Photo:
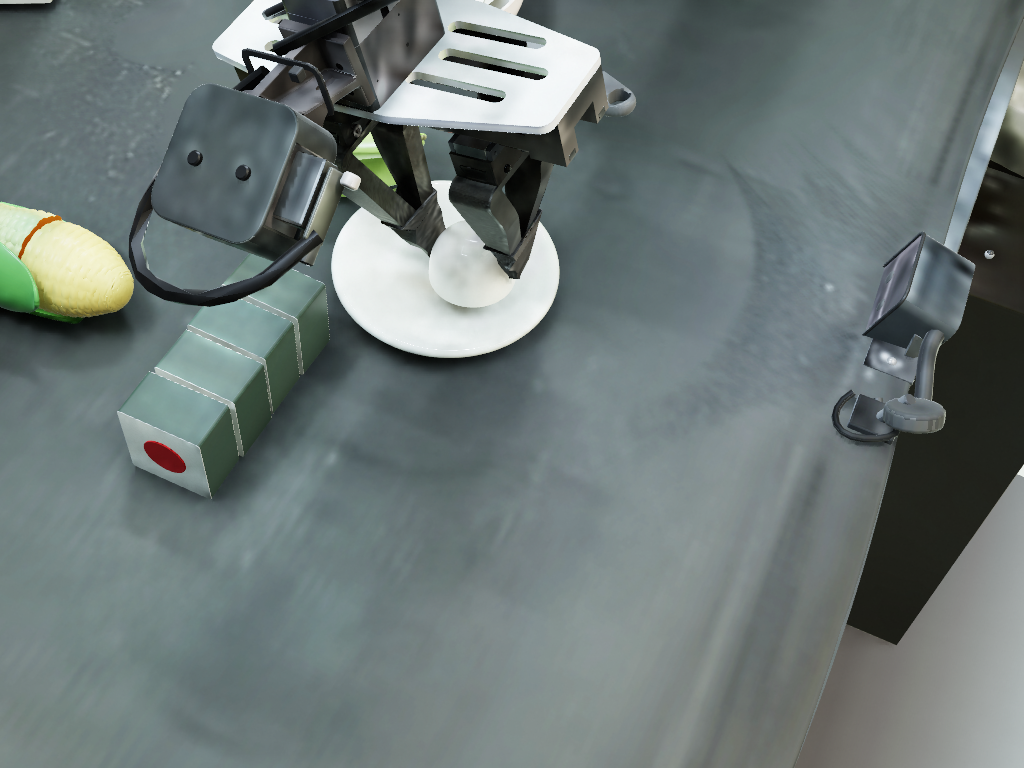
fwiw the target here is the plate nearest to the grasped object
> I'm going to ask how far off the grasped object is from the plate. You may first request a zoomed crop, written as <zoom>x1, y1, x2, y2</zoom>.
<zoom>220, 70, 680, 530</zoom>
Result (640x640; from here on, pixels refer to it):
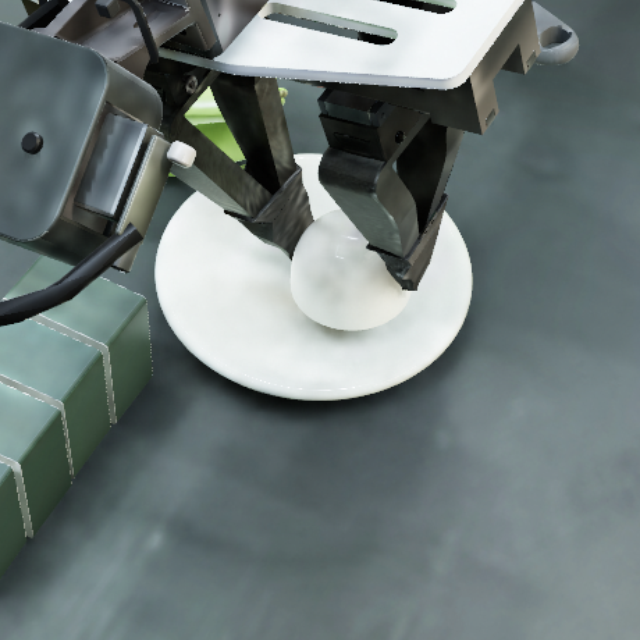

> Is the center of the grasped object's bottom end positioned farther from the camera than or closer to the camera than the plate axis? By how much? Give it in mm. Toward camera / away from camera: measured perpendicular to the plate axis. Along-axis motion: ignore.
Closer, 7.2 mm

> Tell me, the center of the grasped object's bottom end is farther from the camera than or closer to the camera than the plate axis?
Closer
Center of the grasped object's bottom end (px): (351, 285)
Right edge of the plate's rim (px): (457, 276)
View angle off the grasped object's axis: 41 degrees
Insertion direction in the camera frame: [-0.06, 0.58, 0.81]
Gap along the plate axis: 1.5 mm
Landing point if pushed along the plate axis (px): (351, 288)
